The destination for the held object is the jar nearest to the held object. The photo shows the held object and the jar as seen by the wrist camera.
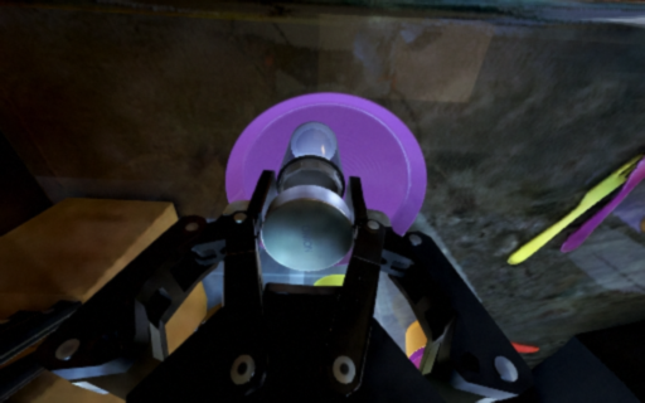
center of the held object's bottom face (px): (308, 223)
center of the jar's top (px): (310, 196)
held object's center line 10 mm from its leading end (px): (307, 235)
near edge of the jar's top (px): (312, 167)
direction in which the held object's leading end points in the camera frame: [-0.01, -0.50, 0.87]
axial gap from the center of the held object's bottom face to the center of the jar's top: 22.3 mm
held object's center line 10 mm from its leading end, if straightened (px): (307, 236)
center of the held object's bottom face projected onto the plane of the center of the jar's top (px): (310, 199)
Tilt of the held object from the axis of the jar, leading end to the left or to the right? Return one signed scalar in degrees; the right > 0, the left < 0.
0
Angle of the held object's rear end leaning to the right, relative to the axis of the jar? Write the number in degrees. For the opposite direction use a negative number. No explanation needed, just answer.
0
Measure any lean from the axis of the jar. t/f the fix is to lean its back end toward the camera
false
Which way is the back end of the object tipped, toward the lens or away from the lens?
Toward the lens
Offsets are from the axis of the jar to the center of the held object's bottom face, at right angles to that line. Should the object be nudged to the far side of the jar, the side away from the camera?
No
